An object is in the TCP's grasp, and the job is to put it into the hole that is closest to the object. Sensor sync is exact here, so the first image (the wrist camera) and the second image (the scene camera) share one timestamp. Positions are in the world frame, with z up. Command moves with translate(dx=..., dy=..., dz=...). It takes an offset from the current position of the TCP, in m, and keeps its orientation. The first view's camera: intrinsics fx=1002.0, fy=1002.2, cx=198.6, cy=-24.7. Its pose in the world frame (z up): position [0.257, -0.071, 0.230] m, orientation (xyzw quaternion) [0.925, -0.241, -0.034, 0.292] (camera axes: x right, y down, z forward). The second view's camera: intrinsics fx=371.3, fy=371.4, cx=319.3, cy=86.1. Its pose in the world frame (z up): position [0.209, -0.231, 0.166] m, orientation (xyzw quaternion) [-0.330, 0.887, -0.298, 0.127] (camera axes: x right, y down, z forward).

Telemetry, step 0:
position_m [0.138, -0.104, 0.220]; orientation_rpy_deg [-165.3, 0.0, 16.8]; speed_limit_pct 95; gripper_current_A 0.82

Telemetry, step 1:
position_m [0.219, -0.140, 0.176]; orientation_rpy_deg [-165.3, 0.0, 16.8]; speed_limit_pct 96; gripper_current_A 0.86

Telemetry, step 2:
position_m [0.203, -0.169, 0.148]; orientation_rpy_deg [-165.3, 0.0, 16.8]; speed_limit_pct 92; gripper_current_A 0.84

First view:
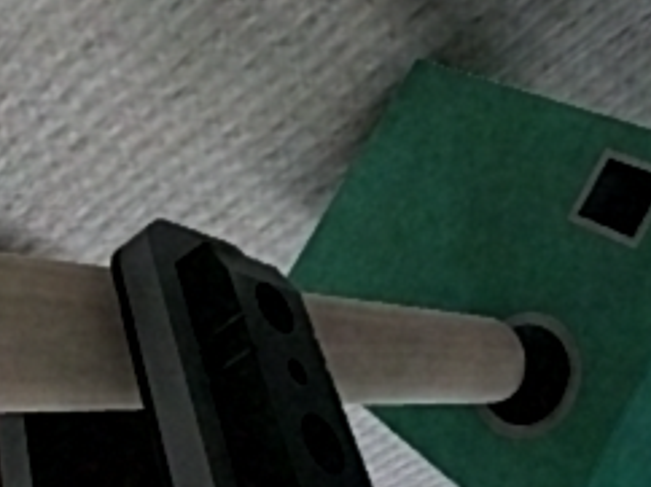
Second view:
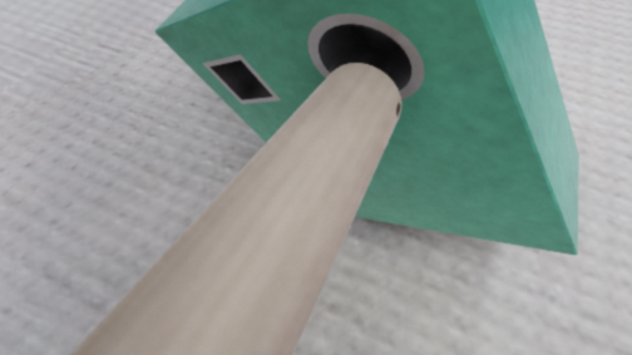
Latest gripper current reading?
0.84 A
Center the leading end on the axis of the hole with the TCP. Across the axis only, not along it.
translate(dx=0.003, dy=0.001, dz=0.002)
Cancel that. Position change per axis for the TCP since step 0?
[0.065, -0.065, -0.072]
